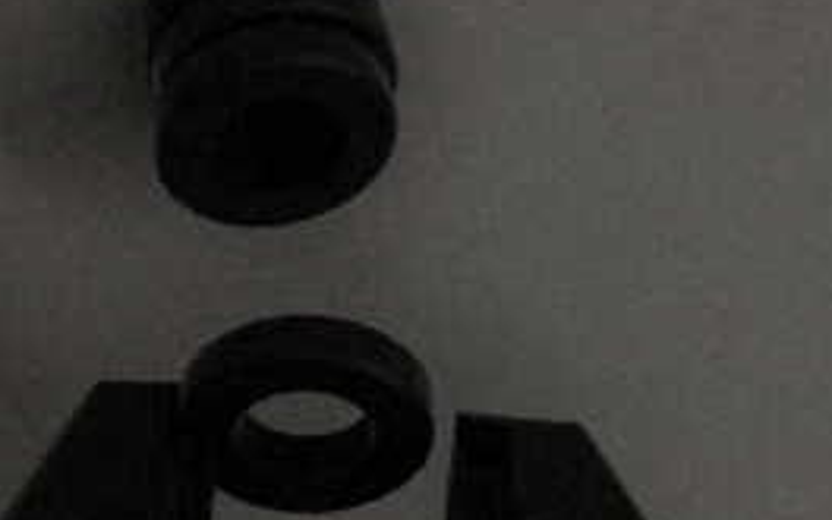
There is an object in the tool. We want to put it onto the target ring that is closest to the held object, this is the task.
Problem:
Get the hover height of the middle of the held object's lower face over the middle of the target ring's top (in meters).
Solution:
0.0096 m
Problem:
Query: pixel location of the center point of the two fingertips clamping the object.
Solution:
(305, 412)
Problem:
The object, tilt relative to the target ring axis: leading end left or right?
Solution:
right
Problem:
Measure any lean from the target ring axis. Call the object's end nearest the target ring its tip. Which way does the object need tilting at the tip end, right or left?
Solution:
Left
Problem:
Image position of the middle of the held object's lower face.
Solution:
(306, 393)
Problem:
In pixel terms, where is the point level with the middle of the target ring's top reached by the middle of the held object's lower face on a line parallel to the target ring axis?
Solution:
(263, 207)
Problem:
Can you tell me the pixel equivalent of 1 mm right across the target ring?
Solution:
26.1
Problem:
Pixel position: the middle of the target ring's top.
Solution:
(278, 147)
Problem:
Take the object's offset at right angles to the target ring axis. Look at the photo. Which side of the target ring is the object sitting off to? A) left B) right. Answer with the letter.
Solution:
A
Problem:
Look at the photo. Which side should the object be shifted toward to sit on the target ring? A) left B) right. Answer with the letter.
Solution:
B
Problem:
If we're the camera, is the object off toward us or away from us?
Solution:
away from us
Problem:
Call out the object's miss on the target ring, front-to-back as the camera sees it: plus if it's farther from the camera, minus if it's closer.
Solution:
+3.1 mm
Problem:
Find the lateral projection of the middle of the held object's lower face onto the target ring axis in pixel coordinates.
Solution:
(322, 334)
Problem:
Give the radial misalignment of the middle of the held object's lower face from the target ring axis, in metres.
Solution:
0.0033 m
